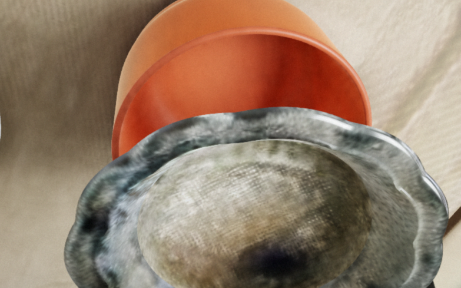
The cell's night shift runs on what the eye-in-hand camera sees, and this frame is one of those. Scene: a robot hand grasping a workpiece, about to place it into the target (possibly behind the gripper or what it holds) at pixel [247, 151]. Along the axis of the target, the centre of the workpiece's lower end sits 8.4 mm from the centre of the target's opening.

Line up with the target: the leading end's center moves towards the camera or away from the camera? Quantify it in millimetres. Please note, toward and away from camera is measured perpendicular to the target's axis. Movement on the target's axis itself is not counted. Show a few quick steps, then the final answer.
Leading end at (251, 187), target at (247, 151)
Gap along the axis ≈ 8.4 mm
Pushed straight in, it lands at (246, 169)
Its miss has a component of 17.5 px away from the camera
Scale that way ≈ 2.7 px/mm
Offset = 17.5 / 2.7 = 6.5 mm
Answer: 6.5 mm towards
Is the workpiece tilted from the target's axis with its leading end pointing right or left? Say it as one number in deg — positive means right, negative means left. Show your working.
Leading end at (251, 187)
20 mm back along its center line: (256, 240)
If it were straight, that would be at (265, 238)
The difference has a component of 9.0 px left
At about 3.97 px/mm, that's 9.0 / 3.97 = 2.3 mm
Its tail end leans asin(2.3 / 20) = 7° that way, so its leading end points right
Answer: 7
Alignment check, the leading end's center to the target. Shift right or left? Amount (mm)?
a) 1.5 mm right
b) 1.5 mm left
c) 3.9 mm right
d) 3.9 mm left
a
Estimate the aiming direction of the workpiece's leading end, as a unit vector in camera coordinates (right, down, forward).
[-0.08, -0.63, 0.77]
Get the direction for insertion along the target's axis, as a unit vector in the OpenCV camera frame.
[-0.19, -0.61, 0.77]
